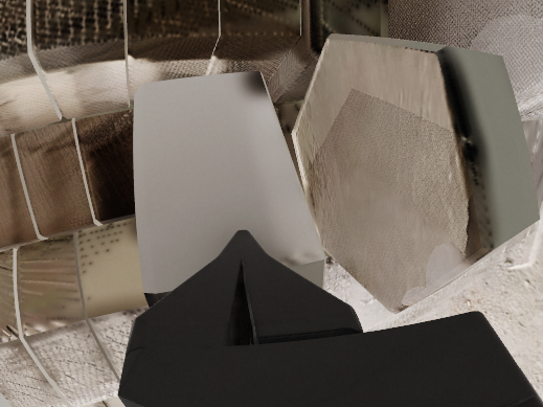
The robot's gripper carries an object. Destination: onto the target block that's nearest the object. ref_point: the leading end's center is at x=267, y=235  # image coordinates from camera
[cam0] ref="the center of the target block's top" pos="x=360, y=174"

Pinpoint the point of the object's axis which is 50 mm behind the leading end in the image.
x=198, y=248
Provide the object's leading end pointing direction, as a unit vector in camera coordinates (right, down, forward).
[0.93, -0.16, 0.32]
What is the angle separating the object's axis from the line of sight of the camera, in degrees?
79.0°
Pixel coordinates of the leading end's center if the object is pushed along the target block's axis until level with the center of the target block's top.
x=349, y=212
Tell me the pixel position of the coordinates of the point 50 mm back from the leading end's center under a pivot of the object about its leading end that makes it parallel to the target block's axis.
x=200, y=254
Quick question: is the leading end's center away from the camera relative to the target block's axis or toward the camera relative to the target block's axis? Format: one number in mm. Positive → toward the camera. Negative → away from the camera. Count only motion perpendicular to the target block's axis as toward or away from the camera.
-27.2
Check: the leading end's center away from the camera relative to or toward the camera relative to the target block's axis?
Away
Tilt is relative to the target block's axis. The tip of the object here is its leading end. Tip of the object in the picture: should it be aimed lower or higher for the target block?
higher
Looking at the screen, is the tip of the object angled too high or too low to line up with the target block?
Too low
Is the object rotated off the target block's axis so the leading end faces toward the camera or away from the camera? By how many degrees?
Toward, 8.6°
